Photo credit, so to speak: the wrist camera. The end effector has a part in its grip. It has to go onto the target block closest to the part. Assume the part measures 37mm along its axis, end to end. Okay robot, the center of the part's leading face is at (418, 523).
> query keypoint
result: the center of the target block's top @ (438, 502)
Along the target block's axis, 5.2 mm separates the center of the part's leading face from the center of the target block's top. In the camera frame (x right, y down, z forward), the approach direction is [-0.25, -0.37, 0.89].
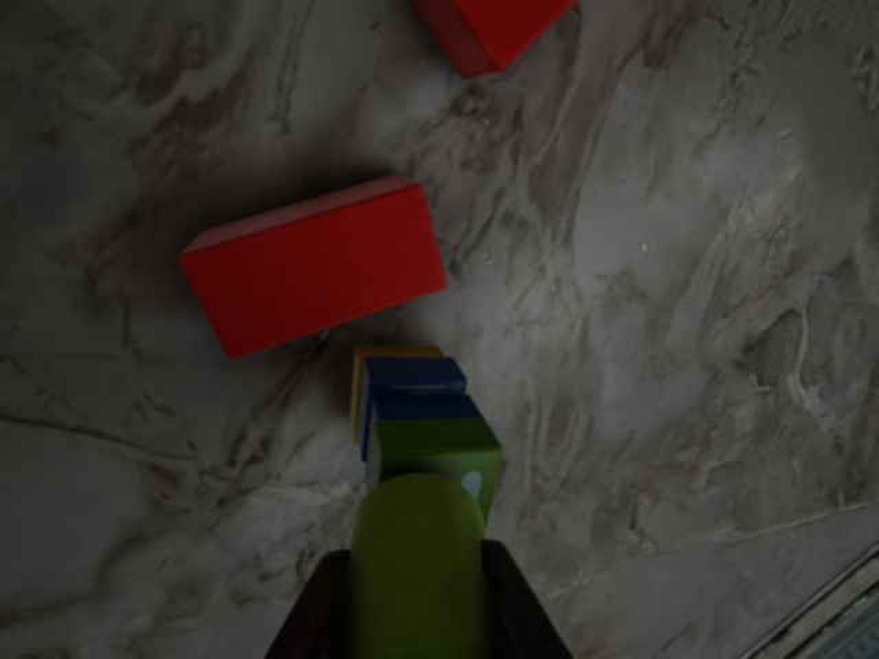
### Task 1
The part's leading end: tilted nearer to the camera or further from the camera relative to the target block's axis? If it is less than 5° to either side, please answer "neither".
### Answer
neither

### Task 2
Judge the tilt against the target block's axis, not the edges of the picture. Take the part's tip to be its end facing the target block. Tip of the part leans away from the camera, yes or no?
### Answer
Yes

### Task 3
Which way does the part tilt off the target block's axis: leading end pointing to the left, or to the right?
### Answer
right

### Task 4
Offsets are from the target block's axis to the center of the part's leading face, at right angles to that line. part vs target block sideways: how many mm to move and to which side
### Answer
5.7 mm, right

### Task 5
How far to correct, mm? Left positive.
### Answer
-5.7 mm
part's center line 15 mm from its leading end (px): (419, 580)
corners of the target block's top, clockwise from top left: (382, 453), (504, 447), (485, 543), (372, 556)
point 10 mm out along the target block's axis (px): (449, 533)
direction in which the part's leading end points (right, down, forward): [-0.05, -0.37, 0.93]
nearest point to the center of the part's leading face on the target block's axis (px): (443, 518)
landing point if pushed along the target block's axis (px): (413, 506)
